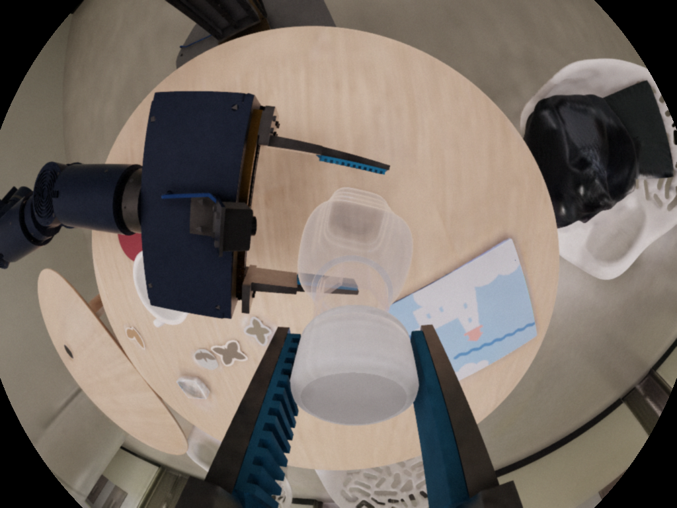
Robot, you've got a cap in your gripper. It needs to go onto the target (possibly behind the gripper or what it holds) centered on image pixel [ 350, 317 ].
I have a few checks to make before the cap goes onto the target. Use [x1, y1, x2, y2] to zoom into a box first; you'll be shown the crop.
[250, 260, 430, 440]
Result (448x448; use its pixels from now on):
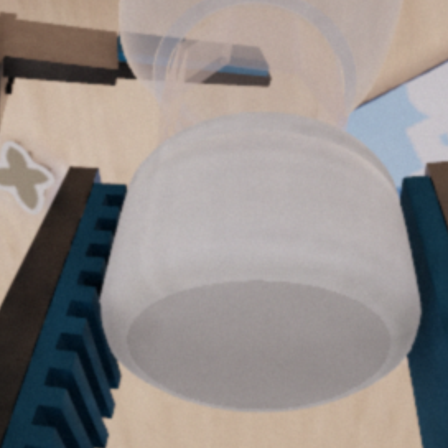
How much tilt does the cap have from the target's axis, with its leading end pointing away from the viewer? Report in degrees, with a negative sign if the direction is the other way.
-7.3
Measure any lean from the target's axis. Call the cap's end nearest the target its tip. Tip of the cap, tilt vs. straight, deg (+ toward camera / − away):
7.3°
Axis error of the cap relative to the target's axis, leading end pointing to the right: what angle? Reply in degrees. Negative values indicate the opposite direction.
-0.9
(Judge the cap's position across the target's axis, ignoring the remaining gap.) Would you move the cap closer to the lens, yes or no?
Yes
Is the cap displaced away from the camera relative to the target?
Yes
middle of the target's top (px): (250, 143)
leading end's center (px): (262, 204)
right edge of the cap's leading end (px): (388, 205)
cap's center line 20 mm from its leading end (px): (258, 341)
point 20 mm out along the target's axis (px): (243, 238)
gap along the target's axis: 12 mm
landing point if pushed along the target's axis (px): (264, 152)
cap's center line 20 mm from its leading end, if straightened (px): (257, 327)
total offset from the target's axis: 3 mm
